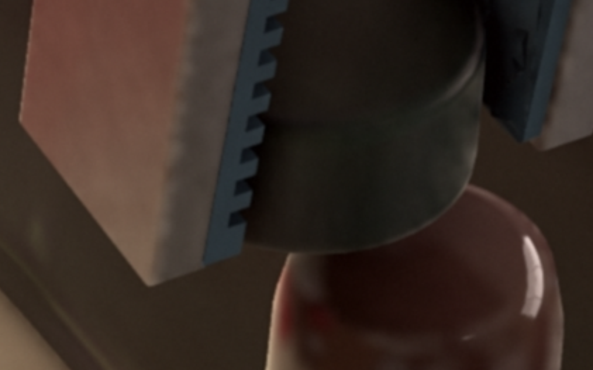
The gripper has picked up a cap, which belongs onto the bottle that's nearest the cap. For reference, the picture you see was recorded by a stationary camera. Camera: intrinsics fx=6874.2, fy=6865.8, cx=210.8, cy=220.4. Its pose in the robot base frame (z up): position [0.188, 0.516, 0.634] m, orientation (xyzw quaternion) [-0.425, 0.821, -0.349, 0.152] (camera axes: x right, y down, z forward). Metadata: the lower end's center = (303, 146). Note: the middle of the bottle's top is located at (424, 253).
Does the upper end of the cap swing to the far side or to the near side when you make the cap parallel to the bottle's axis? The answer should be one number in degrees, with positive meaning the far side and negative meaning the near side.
-5
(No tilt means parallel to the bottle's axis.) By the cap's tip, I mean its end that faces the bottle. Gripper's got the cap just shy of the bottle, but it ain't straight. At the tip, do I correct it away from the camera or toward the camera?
Away
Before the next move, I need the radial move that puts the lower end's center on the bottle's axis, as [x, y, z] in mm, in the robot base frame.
[-7.1, -9.7, 0.0]
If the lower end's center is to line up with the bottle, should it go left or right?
right
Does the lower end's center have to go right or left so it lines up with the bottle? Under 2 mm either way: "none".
right
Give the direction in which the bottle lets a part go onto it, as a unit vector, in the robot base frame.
[0.00, 0.00, -1.00]
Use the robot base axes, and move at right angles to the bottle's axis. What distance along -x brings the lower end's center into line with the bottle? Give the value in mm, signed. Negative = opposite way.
7.1
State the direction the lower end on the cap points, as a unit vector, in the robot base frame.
[-0.07, 0.05, -1.00]
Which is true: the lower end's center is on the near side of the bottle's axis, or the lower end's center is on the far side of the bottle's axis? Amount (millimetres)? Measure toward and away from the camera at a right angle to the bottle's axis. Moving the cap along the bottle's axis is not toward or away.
near side, 1.0 mm
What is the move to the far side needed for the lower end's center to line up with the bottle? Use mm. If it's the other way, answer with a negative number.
1.0
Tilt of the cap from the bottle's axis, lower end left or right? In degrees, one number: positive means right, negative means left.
0
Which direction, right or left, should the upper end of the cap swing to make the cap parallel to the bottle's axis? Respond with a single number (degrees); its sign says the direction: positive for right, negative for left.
0
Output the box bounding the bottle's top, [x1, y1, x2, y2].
[310, 172, 538, 336]
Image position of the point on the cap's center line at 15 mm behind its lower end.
(313, 18)
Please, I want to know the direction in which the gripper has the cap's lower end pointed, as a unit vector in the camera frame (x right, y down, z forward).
[-0.05, 0.76, 0.65]
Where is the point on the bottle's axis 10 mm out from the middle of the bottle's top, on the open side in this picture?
(432, 177)
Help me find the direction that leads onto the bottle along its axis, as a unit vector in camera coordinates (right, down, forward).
[-0.05, 0.70, 0.71]
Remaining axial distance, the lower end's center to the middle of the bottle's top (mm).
13.5 mm
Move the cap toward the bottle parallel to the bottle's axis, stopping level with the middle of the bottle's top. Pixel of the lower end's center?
(295, 249)
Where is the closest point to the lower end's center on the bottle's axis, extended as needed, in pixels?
(434, 150)
